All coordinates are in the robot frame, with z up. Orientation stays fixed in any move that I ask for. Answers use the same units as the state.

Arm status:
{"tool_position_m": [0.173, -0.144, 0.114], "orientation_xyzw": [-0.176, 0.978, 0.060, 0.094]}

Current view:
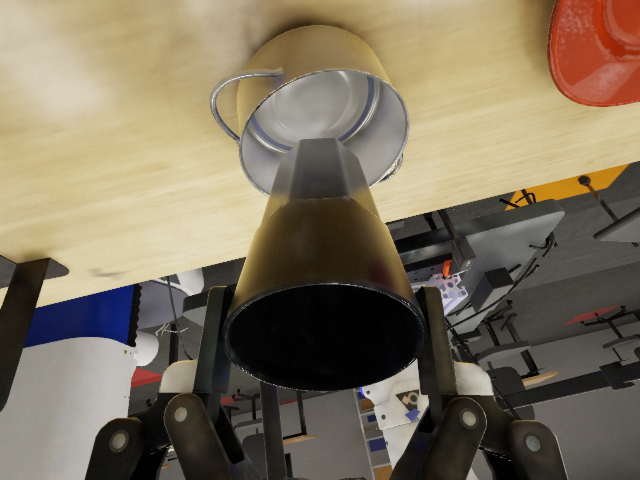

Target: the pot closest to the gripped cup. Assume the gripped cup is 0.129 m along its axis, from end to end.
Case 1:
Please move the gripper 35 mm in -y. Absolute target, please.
[0.173, -0.179, 0.114]
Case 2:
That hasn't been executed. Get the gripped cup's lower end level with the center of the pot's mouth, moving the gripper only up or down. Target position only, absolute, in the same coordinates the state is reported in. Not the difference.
[0.173, -0.144, 0.102]
